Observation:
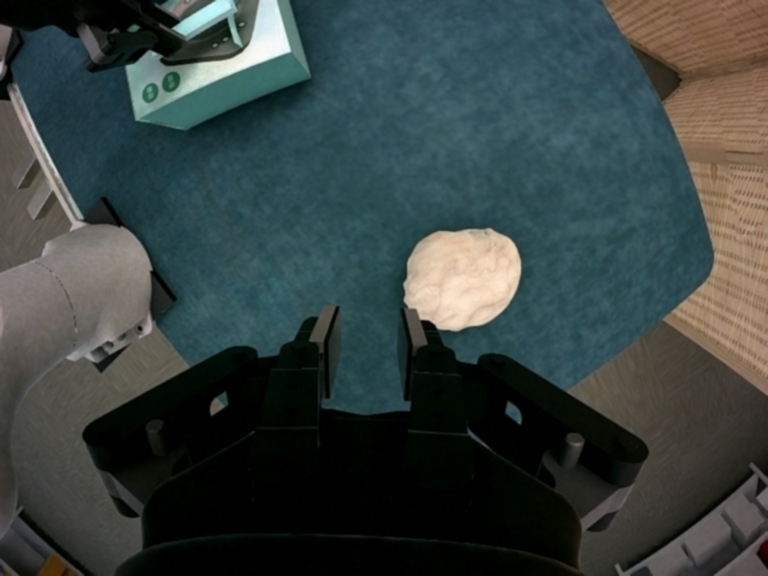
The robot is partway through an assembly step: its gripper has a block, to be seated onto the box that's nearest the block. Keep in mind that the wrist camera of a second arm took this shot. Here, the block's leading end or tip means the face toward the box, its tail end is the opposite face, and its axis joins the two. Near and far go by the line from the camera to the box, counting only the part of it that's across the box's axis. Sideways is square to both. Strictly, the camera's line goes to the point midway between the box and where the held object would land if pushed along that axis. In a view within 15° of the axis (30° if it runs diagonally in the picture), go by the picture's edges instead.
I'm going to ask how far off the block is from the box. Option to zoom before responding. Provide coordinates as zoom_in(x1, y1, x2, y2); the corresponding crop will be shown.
zoom_in(30, 0, 410, 380)
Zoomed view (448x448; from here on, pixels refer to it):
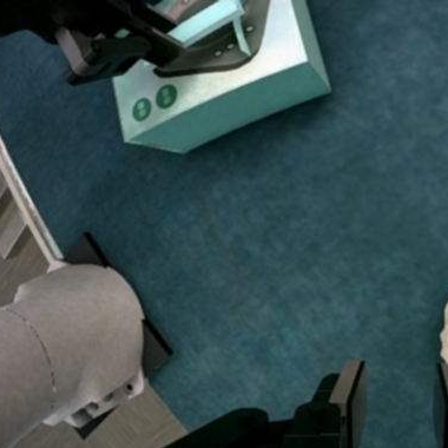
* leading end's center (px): (192, 33)
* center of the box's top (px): (194, 40)
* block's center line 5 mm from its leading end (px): (189, 30)
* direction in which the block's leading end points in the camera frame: [0.06, -0.09, 0.99]
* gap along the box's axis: 24 mm
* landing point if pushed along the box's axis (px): (206, 42)
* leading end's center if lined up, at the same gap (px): (180, 31)
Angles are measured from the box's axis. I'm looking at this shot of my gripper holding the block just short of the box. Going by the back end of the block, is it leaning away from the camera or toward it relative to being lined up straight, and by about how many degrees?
Away from the camera, 11°
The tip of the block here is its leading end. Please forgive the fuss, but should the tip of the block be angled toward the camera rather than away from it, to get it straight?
No
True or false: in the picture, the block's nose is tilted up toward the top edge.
False
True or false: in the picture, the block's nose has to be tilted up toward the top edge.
True
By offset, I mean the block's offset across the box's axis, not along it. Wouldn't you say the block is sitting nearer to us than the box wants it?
Yes
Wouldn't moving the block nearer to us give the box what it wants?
No
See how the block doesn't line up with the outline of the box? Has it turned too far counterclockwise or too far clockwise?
counterclockwise
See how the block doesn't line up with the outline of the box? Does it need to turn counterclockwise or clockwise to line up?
clockwise
